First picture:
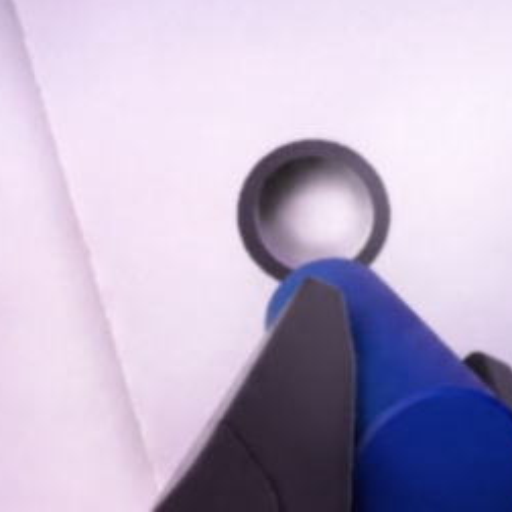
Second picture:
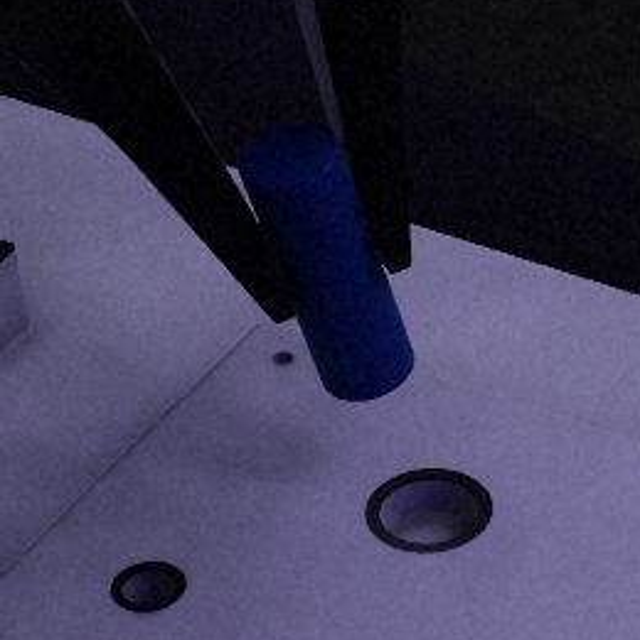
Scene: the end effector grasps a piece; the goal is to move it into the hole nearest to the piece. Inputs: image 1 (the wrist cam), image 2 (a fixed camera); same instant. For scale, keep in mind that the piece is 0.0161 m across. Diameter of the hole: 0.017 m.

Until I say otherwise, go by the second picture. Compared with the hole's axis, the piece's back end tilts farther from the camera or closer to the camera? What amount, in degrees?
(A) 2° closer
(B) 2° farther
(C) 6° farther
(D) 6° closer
D

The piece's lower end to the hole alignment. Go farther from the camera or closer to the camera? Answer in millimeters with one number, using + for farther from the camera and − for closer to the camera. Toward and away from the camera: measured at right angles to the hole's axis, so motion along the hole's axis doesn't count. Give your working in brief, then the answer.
Leading end at (368, 368), hole at (429, 509)
Gap along the axis ≈ 28.5 mm
Pushed straight in, it lands at (378, 494)
Its miss has a component of 19.2 px farther from the camera
Scale that way ≈ 3.82 px/mm
Offset = 19.2 / 3.82 = 5.0 mm
Answer: -5.0

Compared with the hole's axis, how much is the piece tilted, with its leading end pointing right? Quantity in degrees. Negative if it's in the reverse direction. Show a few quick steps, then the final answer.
Leading end at (368, 368)
30 mm back along its center line: (320, 241)
If it were straight, that would be at (356, 224)
The difference has a component of 37.0 px left
At about 6.29 px/mm, that's 37.0 / 6.29 = 5.9 mm
Its back end leans asin(5.9 / 30) = 11° that way, so its leading end points right
Answer: 11

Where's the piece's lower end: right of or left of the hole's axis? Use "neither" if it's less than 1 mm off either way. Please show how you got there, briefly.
Leading end at (368, 368), hole at (429, 509)
Gap along the axis ≈ 28.5 mm
Pushed straight in, it lands at (378, 494)
Its miss has a component of 49.0 px left
Scale that way ≈ 5.82 px/mm
Offset = 49.0 / 5.82 = 8.4 mm
Answer: left
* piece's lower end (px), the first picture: (330, 321)
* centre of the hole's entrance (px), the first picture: (313, 215)
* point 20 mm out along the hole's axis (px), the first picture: (308, 235)
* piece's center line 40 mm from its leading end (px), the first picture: (415, 441)
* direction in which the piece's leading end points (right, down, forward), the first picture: [-0.28, -0.19, 0.94]
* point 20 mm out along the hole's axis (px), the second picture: (423, 421)
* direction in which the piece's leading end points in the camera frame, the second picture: [0.15, 0.69, 0.71]
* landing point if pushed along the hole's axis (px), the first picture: (334, 278)
